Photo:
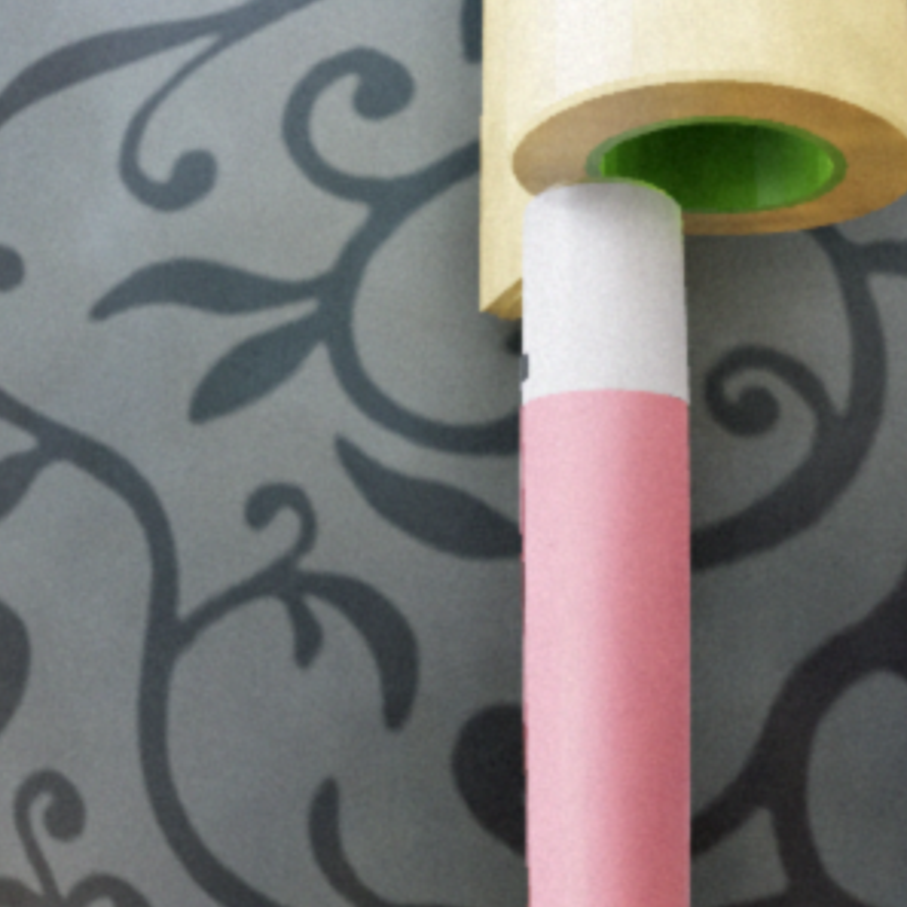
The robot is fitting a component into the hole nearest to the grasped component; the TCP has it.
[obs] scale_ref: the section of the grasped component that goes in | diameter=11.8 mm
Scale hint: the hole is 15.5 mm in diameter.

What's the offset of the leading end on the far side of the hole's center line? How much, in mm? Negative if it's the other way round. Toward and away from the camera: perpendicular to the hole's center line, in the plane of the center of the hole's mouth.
+5.2
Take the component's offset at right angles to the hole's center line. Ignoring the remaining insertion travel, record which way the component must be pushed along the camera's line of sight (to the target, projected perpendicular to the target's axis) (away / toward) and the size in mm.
Toward, 5.2 mm
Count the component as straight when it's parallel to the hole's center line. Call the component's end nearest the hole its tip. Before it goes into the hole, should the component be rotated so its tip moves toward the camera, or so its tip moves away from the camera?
It should be rotated so its tip moves toward the camera.
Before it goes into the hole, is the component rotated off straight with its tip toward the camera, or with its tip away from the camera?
It's rotated with its tip away from the camera.
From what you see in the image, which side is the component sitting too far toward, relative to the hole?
The left
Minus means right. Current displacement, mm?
7.9 mm
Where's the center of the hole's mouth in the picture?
[716, 170]
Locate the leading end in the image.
[602, 201]
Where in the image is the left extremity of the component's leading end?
[524, 204]
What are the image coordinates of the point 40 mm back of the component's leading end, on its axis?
[609, 745]
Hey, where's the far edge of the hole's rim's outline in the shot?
[711, 209]
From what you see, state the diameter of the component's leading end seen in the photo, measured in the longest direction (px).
157 px
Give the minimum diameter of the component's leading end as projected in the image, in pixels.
59 px
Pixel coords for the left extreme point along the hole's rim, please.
[598, 170]
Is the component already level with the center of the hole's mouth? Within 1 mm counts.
yes
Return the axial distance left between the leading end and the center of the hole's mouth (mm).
0.3 mm
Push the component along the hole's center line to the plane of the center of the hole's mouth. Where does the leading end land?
[602, 197]
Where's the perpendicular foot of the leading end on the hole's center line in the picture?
[716, 173]
